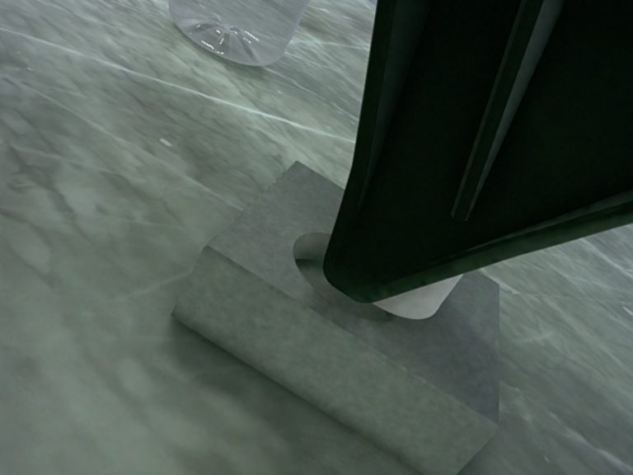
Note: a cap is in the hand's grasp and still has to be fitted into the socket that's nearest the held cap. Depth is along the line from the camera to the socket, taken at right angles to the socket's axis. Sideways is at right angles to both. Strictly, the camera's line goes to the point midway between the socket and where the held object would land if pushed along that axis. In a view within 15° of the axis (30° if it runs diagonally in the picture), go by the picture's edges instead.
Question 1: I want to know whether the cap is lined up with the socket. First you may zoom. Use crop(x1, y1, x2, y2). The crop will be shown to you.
crop(240, 100, 570, 430)
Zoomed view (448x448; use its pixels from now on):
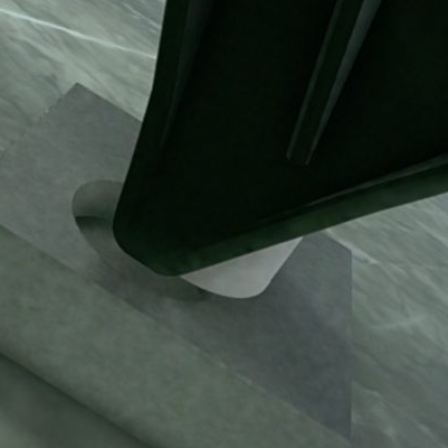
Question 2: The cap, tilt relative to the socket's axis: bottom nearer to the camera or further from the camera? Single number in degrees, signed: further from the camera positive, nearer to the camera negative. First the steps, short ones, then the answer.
Bottom at (196, 237)
10 mm back along its center line: (225, 195)
If it were straight, that would be at (225, 195)
The difference has a component of 0.3 px nearer to the camera
At about 2.32 px/mm, that's 0.3 / 2.32 = 0.1 mm
Its upper end leans asin(0.1 / 10) = 1° that way, so its bottom points further from the camera
So: 1
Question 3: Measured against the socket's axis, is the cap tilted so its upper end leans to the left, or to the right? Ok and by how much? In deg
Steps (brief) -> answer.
Bottom at (196, 237)
10 mm back along its center line: (225, 195)
If it were straight, that would be at (225, 195)
The difference has a component of 0.3 px to the right
At about 5.79 px/mm, that's 0.3 / 5.79 = 0.1 mm
Its upper end leans asin(0.1 / 10) = 1° that way, so its bottom points to the left
So: right, 1°
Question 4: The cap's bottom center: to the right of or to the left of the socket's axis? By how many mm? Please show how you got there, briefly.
Bottom at (196, 237), socket at (151, 237)
Gap along the axis ≈ 2.6 mm
Pushed straight in, it lands at (189, 247)
Its miss has a component of 37.7 px to the right
Scale that way ≈ 5.62 px/mm
Offset = 37.7 / 5.62 = 6.7 mm
So: right, 6.7 mm
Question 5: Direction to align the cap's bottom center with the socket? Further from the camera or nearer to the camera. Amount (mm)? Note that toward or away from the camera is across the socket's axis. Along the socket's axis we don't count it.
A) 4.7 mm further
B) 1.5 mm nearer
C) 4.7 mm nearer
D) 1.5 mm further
C
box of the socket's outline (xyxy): [72, 180, 227, 301]
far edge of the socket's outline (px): (174, 205)
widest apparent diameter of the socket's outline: 178 px
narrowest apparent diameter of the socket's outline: 86 px
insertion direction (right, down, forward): [-0.45, 0.76, 0.46]
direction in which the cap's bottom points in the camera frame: [-0.45, 0.75, 0.48]
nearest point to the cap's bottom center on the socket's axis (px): (158, 226)
